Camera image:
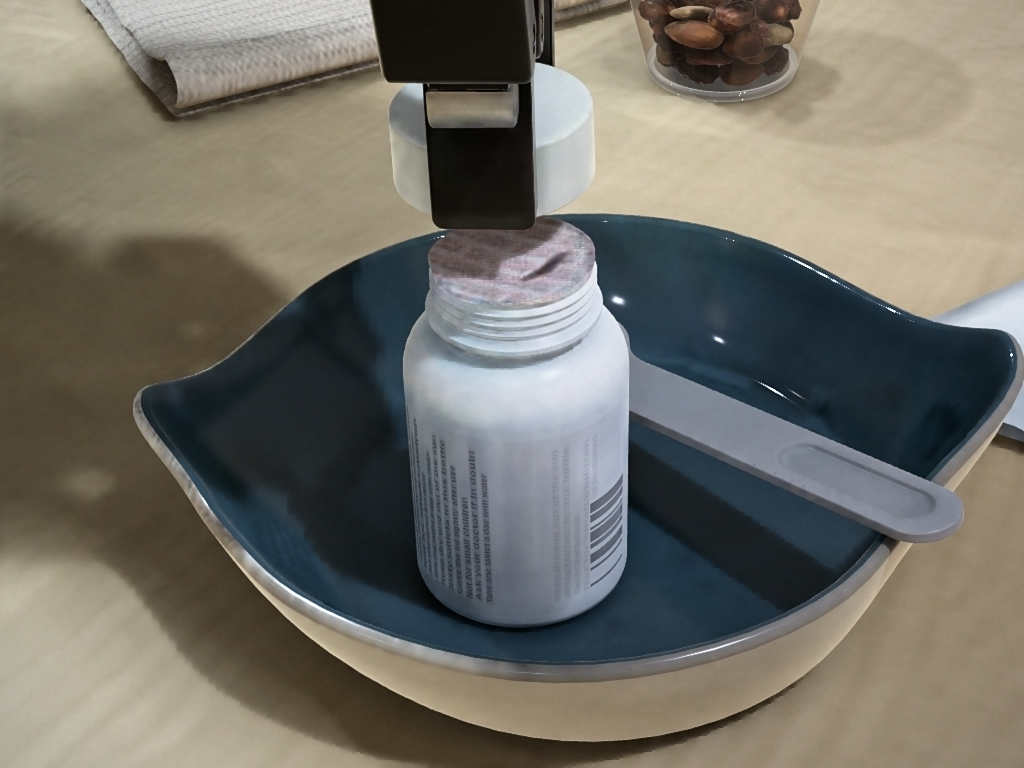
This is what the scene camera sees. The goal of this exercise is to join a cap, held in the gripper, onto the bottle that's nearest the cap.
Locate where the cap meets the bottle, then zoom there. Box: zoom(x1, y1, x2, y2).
zoom(330, 40, 710, 420)
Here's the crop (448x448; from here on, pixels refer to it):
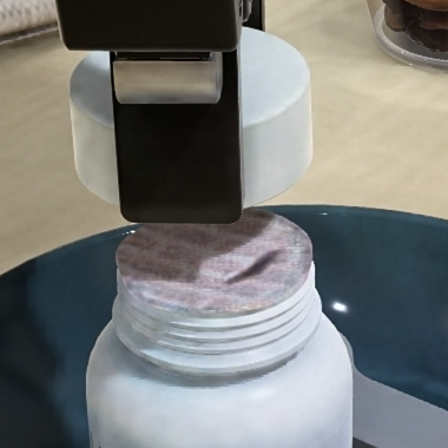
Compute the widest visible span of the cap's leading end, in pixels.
237
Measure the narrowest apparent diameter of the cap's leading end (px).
117
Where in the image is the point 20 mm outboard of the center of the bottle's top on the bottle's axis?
(210, 159)
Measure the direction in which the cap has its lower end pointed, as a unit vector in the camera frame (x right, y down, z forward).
[0.05, 0.81, 0.59]
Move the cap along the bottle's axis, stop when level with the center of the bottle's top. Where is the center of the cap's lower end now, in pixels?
(196, 210)
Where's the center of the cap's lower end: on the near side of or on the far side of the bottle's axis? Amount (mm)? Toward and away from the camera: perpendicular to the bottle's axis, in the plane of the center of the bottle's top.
16.1 mm to the far side
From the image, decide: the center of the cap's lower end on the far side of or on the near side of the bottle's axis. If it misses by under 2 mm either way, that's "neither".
far side
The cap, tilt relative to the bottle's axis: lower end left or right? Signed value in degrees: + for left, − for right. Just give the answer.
-1
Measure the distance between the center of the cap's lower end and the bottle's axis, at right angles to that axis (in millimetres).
16.3
